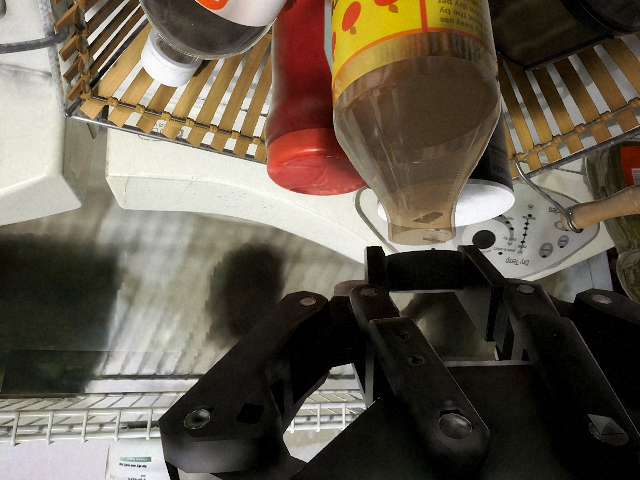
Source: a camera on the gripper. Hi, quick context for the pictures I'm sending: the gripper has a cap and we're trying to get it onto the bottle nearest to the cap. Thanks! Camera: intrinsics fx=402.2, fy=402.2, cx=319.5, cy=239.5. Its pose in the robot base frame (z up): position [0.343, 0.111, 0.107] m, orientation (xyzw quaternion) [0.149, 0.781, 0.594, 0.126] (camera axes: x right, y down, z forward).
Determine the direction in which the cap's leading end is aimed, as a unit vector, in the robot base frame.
[0.00, -0.10, -1.00]

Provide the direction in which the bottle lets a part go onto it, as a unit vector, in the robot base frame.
[0.00, 0.00, -1.00]

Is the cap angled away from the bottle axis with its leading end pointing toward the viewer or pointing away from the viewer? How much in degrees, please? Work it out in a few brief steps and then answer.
If it were straight, the cap would be seen about 77° from end-on
It's seen about 83° from end-on
Its rear end leans 83 - 77 = 6° away from the viewer, so its leading end points toward the viewer
Final answer: toward, 6°

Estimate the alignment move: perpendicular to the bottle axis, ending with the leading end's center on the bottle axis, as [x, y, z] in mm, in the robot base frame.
[0.0, 0.6, 0.0]

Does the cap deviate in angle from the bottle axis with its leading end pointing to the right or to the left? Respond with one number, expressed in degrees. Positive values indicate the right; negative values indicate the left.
-1

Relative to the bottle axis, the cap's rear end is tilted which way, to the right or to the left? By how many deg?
right, 1°
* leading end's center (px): (422, 255)
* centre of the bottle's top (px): (421, 237)
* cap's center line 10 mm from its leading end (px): (424, 281)
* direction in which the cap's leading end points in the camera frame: [-0.02, -0.98, 0.18]
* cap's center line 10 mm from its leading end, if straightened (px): (423, 280)
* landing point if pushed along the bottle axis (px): (421, 237)
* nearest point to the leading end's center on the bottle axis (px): (422, 255)
